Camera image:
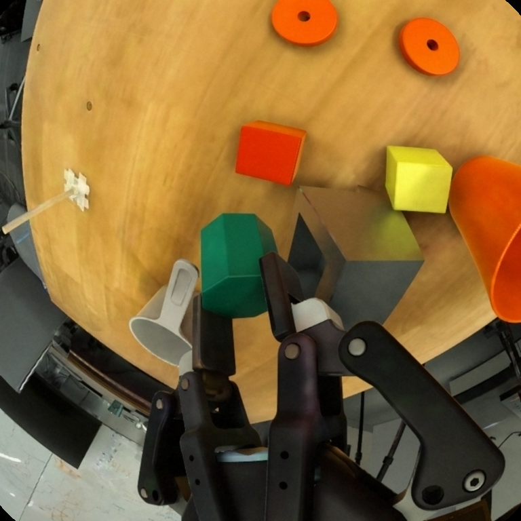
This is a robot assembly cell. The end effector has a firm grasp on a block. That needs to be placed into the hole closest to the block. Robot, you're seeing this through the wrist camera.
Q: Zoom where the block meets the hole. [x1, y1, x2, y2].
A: [140, 150, 370, 380]
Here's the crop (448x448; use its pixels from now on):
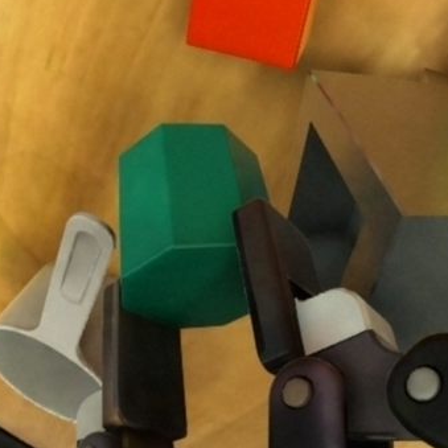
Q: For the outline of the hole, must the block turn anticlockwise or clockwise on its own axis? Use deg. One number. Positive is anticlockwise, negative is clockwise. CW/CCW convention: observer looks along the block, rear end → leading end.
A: 11.0
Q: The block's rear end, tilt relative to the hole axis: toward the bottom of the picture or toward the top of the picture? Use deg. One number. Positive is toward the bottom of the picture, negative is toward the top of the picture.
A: 1.2
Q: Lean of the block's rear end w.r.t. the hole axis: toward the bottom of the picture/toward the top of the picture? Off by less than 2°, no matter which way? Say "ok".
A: ok
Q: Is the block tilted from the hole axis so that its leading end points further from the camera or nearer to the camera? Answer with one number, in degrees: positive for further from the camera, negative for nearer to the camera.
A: 2.8
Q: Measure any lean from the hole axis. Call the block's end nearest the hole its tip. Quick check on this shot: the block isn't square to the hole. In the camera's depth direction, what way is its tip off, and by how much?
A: Away from the camera, 2.8°
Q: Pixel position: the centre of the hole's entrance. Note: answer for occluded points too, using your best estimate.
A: (315, 227)
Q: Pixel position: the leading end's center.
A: (265, 226)
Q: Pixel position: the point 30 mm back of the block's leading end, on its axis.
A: (148, 229)
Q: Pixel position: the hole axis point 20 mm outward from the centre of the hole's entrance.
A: (240, 228)
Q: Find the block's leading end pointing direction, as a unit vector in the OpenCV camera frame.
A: [0.97, -0.02, 0.24]
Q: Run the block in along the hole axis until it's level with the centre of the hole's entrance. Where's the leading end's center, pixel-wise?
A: (312, 225)
